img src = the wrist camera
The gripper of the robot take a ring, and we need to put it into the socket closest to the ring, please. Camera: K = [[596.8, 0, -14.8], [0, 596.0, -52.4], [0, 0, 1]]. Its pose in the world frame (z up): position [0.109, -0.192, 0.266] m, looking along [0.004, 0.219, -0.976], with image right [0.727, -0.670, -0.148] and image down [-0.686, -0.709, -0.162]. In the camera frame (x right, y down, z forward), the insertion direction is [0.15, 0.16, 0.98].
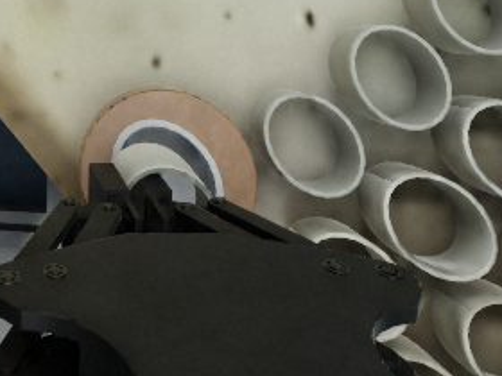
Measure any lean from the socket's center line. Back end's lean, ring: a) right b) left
a
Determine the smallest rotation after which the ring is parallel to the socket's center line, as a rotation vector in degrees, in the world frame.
[-17, 3, 0]
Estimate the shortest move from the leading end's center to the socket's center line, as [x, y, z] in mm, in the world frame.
[5.5, -1.3, 0.0]
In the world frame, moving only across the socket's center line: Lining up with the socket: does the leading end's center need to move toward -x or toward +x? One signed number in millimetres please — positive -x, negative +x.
-5.5
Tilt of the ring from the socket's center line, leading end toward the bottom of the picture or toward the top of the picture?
Up
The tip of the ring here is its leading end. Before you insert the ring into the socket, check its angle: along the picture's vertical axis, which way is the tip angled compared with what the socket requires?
Up
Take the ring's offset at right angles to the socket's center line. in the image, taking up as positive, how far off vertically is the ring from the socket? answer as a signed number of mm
-2.8 mm
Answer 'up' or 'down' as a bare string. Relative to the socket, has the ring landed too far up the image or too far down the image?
down
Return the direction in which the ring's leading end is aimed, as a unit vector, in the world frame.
[0.05, 0.30, -0.95]
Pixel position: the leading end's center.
[153, 189]
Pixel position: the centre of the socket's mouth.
[166, 177]
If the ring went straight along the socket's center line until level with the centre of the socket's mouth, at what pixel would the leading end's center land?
[151, 185]
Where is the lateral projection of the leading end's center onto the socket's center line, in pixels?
[169, 180]
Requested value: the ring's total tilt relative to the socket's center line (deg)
18 deg
